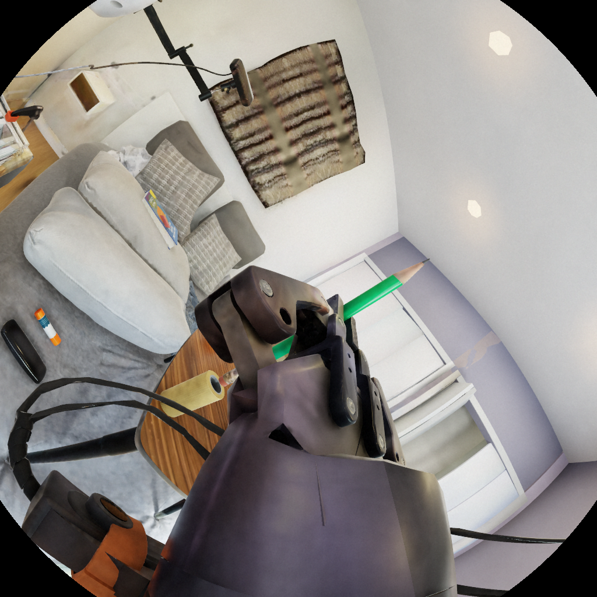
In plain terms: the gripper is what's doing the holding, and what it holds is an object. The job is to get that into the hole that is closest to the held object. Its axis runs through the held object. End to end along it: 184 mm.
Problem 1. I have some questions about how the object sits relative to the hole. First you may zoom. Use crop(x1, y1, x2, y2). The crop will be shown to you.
crop(170, 340, 270, 440)
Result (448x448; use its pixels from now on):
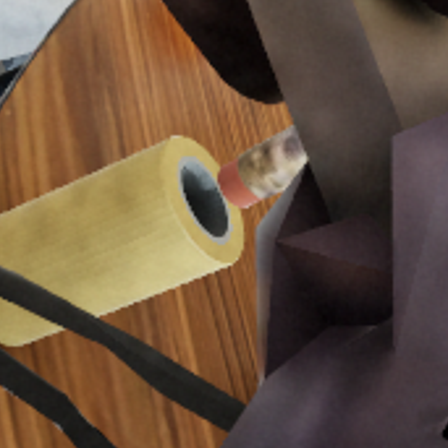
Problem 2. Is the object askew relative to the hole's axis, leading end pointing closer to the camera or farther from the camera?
farther
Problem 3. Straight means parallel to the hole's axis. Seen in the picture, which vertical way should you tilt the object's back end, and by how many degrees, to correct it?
Down, 3.9°
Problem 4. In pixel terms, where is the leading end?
(231, 188)
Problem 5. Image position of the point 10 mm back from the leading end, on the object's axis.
(269, 167)
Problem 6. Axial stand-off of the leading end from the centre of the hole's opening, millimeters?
6.1 mm
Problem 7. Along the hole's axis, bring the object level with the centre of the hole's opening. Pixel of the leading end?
(205, 199)
